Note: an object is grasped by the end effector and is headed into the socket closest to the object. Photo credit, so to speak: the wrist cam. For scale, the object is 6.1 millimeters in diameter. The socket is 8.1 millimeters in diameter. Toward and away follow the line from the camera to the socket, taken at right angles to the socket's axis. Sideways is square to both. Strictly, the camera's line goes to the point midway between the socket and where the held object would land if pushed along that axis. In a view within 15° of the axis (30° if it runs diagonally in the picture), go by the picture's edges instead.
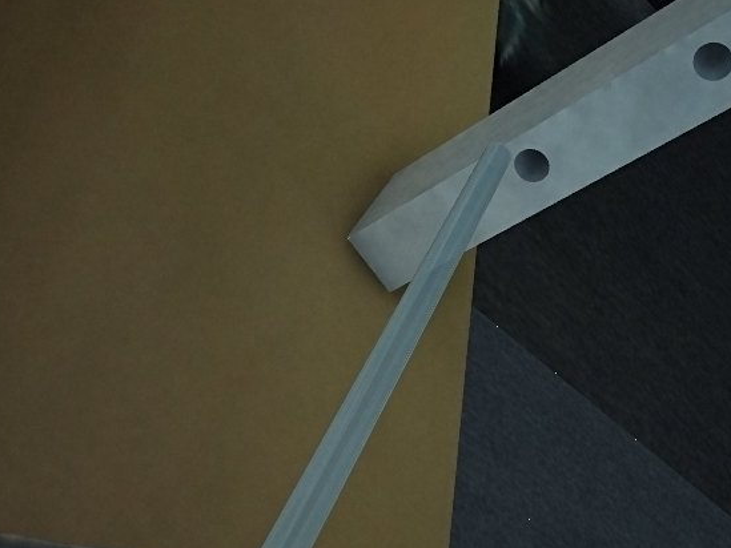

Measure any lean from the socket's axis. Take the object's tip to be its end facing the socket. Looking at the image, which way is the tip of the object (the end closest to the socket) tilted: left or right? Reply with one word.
left
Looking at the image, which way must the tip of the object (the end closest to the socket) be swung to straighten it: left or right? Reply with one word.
right
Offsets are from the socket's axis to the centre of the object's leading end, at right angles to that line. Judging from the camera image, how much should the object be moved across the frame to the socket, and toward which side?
7.6 mm toward the right
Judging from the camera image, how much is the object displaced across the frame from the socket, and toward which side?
7.6 mm toward the left
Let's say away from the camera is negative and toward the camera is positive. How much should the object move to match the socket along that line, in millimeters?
-1.6 mm
